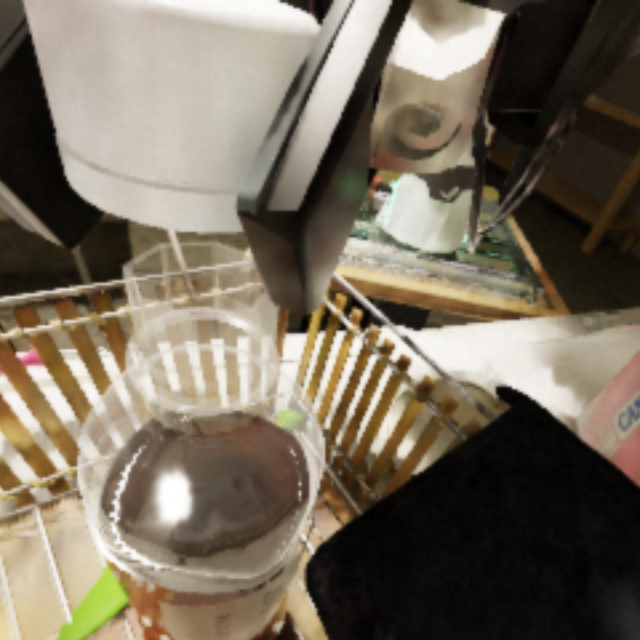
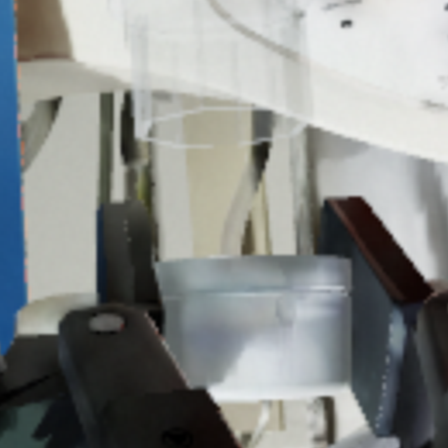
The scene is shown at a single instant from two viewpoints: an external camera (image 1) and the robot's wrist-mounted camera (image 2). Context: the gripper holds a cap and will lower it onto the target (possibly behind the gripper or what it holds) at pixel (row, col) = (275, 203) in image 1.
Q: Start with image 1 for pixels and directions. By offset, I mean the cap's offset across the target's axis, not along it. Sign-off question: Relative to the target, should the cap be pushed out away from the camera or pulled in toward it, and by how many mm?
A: Out away from the camera, 6.9 mm

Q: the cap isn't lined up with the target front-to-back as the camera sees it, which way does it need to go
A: back, away from the camera

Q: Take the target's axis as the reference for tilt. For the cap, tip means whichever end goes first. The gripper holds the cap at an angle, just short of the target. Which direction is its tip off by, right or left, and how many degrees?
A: Right, 1.9 degrees

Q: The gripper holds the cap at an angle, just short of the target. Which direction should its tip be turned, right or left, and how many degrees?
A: Left, 1.9 degrees

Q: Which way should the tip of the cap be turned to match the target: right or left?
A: Left
